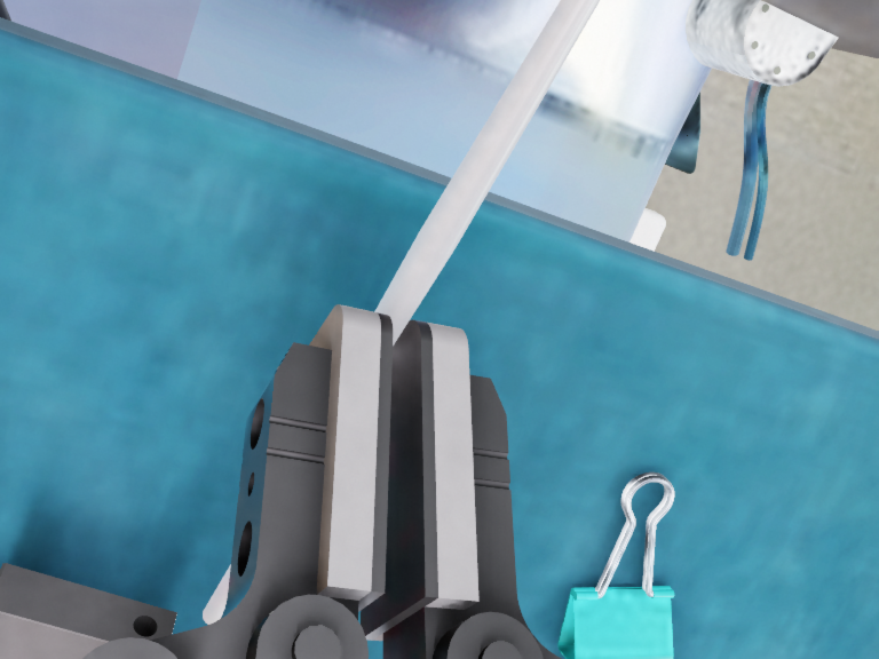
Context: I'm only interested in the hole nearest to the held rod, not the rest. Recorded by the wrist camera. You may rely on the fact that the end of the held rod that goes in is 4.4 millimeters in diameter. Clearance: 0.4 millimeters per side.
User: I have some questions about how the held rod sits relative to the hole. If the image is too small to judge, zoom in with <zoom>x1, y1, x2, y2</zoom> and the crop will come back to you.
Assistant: <zoom>100, 489, 270, 659</zoom>
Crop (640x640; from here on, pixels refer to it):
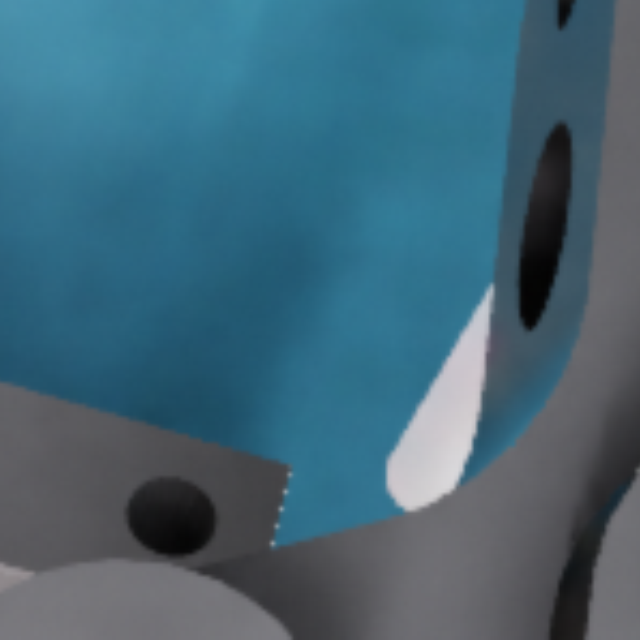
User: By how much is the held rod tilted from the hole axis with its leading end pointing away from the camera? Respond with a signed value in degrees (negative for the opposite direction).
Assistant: 12
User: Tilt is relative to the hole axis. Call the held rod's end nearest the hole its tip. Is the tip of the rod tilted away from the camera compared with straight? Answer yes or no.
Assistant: yes
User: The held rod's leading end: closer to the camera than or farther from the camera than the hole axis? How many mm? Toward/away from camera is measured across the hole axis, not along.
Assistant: closer, 8 mm
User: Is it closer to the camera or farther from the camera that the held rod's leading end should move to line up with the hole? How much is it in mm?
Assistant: farther, 8 mm
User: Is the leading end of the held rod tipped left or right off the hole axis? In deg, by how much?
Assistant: 0°
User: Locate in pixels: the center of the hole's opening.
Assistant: x=171, y=516
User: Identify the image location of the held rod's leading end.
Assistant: x=423, y=480
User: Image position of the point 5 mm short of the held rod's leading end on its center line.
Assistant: x=445, y=444
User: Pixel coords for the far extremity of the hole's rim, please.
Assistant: x=191, y=482
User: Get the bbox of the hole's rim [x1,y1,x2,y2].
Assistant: [126, 477, 216, 556]
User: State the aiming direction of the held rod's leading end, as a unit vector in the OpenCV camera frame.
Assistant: [-0.39, 0.59, 0.71]
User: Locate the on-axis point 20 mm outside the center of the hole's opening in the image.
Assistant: x=274, y=316
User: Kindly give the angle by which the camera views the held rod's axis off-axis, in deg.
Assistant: 25°
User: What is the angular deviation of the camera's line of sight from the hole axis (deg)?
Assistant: 36°
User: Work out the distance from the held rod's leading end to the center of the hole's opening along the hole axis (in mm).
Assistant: 23 mm
